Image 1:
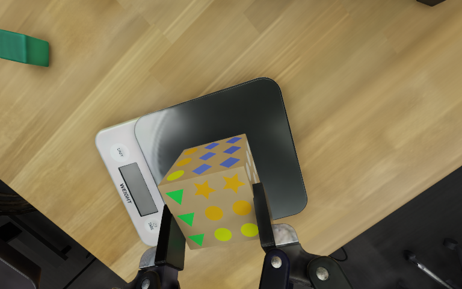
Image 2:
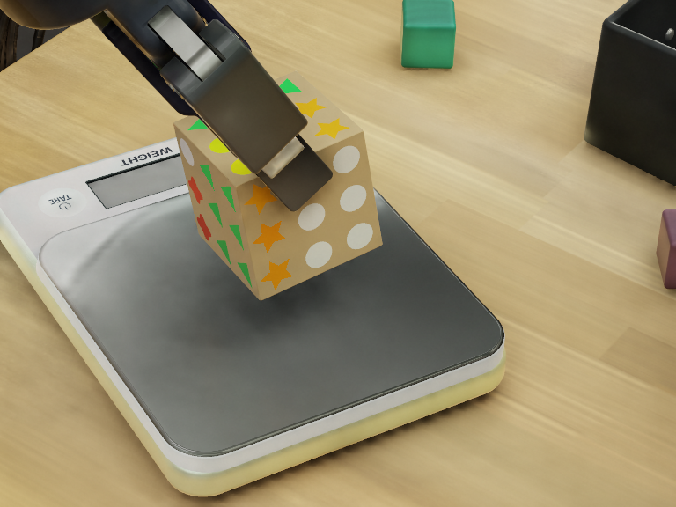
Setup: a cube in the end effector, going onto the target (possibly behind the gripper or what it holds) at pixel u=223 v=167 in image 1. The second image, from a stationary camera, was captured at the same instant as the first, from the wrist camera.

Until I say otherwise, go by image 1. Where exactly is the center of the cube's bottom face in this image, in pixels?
(224,169)
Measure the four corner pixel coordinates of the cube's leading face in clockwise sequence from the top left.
(184,149), (245,133), (262,188), (205,200)
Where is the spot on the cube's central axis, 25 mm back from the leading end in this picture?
(220,185)
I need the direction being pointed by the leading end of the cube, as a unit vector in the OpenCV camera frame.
[0.08, -0.39, 0.92]
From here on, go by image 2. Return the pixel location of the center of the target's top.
(267,291)
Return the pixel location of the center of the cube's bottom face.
(289,240)
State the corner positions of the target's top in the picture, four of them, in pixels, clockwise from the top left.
(23,241), (336,144), (523,343), (184,467)
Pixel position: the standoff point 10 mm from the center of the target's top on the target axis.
(267,272)
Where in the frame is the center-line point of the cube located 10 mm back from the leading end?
(285,220)
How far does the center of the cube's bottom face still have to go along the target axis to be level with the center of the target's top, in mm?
27.0 mm
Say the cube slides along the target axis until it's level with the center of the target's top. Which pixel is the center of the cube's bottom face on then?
(288,291)
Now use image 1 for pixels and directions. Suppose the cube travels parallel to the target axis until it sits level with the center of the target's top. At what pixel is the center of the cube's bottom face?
(225,160)
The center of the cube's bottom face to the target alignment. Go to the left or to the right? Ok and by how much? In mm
0.6 mm left
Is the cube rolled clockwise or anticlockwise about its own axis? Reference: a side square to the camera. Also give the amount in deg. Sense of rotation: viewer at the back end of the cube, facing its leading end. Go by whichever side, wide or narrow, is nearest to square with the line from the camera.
29.5° anticlockwise
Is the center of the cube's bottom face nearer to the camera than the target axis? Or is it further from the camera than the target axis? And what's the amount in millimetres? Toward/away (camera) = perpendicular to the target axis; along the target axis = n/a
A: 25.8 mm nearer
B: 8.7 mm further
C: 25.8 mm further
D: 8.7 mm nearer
D
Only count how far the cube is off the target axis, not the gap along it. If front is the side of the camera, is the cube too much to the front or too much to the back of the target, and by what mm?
Too much to the front, 8.7 mm.
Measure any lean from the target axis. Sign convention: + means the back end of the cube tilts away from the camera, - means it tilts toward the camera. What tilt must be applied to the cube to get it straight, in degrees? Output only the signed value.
-9.8
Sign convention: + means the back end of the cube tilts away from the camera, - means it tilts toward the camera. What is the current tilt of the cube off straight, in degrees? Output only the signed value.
+9.8
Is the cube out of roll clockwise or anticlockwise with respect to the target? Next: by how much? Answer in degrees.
0.5° clockwise
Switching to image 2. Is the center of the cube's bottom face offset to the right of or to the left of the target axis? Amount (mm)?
8.7 mm right
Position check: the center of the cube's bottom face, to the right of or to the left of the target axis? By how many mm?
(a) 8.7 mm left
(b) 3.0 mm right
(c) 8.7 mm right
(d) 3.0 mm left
c
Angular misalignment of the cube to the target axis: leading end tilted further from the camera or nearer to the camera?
nearer
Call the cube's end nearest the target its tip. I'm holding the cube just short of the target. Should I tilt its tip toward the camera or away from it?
Away from the camera.
